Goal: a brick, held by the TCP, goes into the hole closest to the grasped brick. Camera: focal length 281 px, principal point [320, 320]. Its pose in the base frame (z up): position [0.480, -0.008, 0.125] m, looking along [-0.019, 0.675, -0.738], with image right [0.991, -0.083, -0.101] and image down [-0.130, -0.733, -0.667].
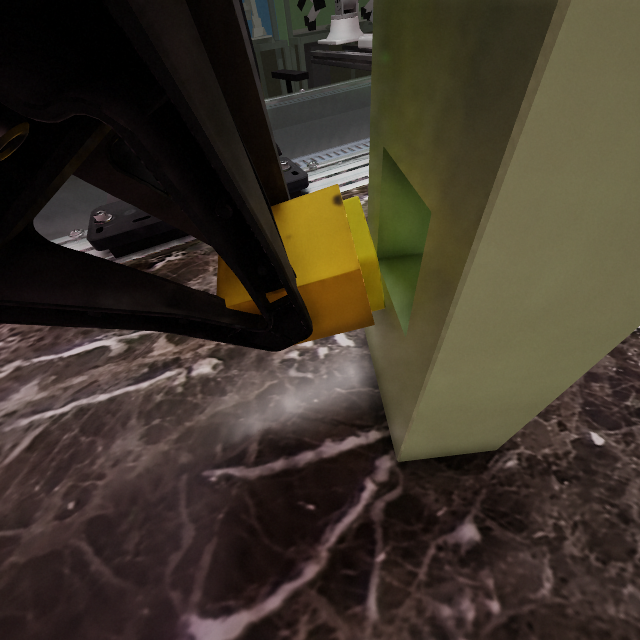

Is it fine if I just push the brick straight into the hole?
Not yet. Tilt the brick's rear end 9° toward the top of the picture and 8° toward the viewer, pivoting on its leading end. Roll it 14° anticlockwise, as seen from its rear end. Move the brick 2.2 mm toward the top of the picture and 9.7 mm toward the viewer. Then slide it straight in.
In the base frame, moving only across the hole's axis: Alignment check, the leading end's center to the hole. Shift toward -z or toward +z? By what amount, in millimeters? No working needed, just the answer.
7.4 mm +z
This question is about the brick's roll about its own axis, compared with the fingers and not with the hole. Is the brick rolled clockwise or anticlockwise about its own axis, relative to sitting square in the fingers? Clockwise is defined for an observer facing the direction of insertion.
clockwise
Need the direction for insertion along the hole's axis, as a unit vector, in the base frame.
[1.00, 0.00, 0.00]
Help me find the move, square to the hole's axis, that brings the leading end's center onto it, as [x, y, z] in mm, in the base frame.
[0.0, -6.7, 7.4]
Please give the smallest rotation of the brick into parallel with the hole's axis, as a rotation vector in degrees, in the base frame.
[0, 12, 1]
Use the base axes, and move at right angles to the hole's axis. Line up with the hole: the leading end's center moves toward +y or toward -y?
-y
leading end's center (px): [372, 254]
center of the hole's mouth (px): [394, 243]
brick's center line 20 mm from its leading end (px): [310, 272]
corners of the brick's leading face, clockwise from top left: [357, 190], [378, 261], [386, 311], [368, 250]
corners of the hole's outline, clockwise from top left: [383, 145], [431, 212], [405, 338], [376, 259]
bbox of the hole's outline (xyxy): [376, 145, 431, 338]
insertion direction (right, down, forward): [0.99, -0.13, -0.02]
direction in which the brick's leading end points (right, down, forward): [0.95, -0.25, -0.18]
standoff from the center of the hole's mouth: 4.3 mm
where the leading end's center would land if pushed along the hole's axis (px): [386, 252]
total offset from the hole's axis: 10.0 mm
